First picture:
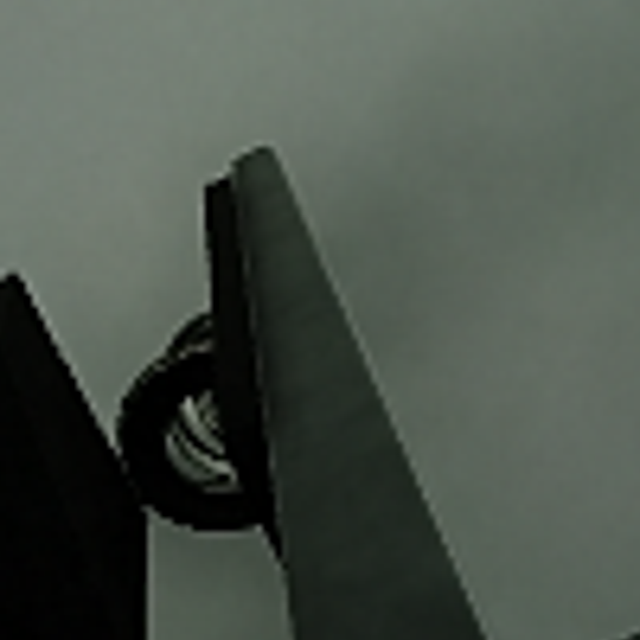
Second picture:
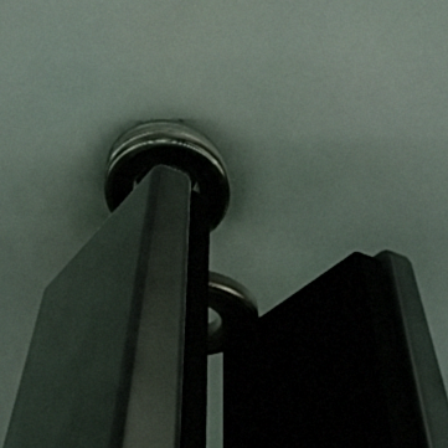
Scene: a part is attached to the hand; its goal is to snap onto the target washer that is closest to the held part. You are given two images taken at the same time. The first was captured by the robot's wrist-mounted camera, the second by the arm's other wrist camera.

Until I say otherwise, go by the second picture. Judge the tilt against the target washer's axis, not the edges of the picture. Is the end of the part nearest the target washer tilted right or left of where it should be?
left
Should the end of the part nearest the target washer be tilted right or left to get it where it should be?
right
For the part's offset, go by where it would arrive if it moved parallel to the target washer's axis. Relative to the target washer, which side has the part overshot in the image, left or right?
Right
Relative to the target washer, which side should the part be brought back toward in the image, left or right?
Left
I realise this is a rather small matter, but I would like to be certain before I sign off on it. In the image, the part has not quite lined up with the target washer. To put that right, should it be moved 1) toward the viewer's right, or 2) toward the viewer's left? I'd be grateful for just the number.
2
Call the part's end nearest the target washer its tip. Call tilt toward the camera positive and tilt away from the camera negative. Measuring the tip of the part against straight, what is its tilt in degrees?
+20°
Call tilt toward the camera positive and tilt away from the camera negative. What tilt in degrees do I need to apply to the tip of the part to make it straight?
-20°
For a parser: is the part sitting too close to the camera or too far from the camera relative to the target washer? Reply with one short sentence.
It is too far from the camera.
